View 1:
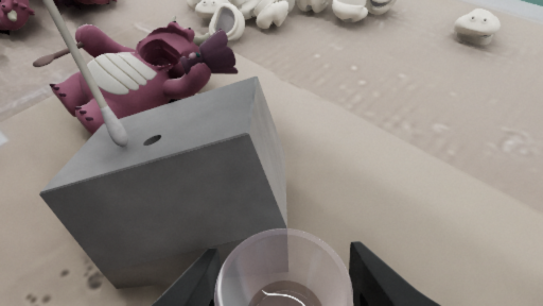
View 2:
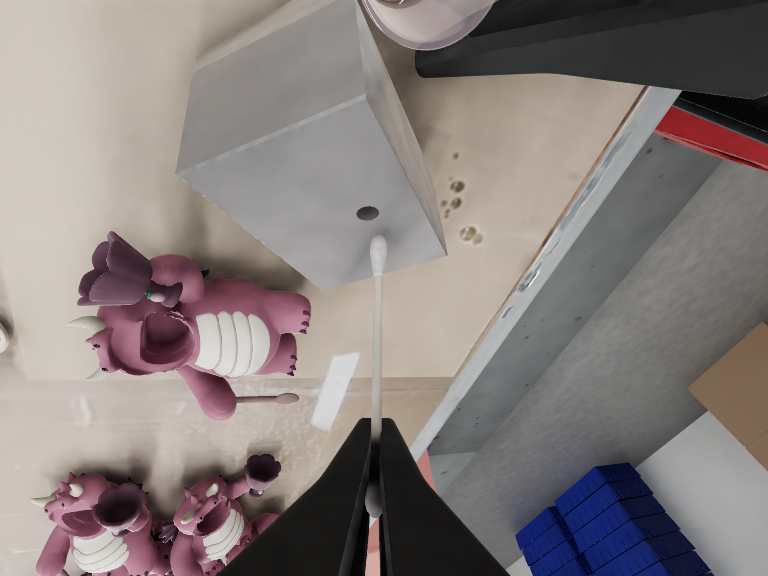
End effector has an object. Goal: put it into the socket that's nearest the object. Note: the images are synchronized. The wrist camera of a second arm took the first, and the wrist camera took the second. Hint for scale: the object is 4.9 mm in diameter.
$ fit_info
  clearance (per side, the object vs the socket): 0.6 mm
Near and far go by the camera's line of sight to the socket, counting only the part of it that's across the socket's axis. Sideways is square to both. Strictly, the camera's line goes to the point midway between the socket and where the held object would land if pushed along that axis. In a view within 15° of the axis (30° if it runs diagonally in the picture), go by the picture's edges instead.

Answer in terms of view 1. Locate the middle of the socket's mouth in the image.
(152, 140)
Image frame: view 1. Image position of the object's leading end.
(124, 146)
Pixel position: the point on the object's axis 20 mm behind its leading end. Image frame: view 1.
(94, 89)
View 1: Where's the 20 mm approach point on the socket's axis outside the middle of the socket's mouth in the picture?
(120, 83)
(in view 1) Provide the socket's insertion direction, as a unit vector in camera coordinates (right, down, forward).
[0.31, 0.82, 0.48]
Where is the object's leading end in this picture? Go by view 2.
(378, 234)
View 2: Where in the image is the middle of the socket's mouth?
(367, 213)
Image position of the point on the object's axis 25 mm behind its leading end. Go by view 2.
(377, 314)
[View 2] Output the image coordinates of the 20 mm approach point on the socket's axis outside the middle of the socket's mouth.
(374, 277)
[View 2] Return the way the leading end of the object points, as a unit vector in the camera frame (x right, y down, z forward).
[0.00, -0.91, 0.42]
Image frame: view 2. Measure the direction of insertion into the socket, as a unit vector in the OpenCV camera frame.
[-0.10, -0.88, 0.46]
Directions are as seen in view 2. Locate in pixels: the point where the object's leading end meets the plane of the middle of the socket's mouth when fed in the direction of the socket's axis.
(378, 233)
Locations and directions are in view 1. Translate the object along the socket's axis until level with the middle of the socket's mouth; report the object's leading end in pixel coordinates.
(125, 147)
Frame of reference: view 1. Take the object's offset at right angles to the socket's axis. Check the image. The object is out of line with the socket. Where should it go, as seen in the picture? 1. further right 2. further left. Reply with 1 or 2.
1
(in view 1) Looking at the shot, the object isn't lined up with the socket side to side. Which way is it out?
Left
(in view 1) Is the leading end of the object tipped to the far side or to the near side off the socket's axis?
near side
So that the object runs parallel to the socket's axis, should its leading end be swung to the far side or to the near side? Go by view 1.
far side
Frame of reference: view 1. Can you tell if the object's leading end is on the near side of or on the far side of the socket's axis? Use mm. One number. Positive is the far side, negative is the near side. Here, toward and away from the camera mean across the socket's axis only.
6
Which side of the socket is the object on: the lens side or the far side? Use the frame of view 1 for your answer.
the far side
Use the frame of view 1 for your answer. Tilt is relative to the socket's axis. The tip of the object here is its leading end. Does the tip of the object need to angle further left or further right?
Further right
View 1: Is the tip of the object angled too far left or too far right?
Too far left
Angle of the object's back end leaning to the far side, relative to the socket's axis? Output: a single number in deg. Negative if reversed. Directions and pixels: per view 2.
2.6
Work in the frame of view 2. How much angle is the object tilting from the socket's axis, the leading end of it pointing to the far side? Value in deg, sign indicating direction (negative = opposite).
-2.6
